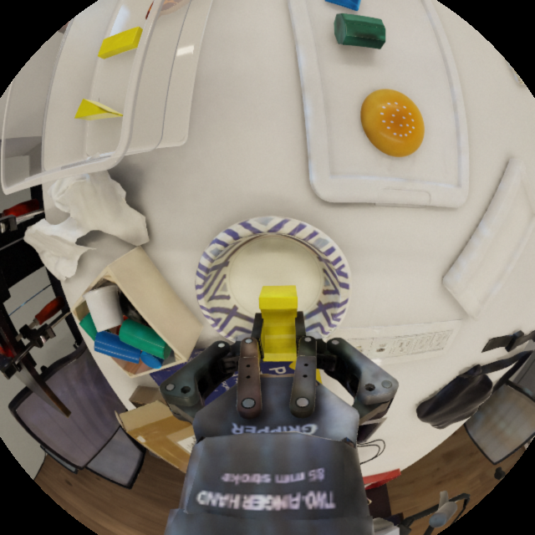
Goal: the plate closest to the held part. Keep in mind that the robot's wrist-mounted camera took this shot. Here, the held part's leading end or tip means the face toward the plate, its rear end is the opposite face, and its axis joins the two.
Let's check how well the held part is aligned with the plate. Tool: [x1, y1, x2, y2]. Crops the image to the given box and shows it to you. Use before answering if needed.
[100, 150, 370, 420]
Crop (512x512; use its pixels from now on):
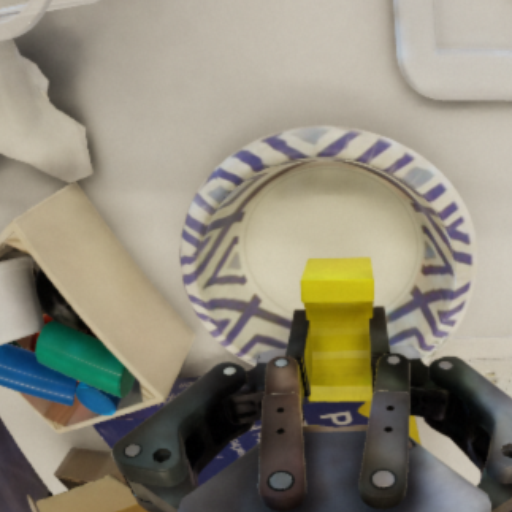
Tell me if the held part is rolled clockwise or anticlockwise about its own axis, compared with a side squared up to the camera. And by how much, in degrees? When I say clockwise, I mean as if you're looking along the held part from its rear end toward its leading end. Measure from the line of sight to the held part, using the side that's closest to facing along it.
Anticlockwise, 5 deg
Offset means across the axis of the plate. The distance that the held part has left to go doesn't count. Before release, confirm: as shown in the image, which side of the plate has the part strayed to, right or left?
Right
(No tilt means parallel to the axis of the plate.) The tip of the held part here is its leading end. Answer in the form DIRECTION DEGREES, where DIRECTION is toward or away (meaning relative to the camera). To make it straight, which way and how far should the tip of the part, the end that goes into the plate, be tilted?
toward 10
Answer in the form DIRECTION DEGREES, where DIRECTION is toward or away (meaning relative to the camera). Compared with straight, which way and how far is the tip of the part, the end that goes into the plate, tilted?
away 10
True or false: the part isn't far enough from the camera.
False
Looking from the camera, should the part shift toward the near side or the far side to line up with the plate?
Near side
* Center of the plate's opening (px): [326, 285]
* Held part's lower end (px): [341, 316]
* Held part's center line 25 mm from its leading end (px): [339, 341]
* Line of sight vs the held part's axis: 26 deg
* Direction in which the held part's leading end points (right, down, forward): [0.08, -0.23, 0.97]
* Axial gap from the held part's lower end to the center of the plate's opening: 10.5 mm
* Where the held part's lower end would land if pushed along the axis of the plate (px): [341, 303]
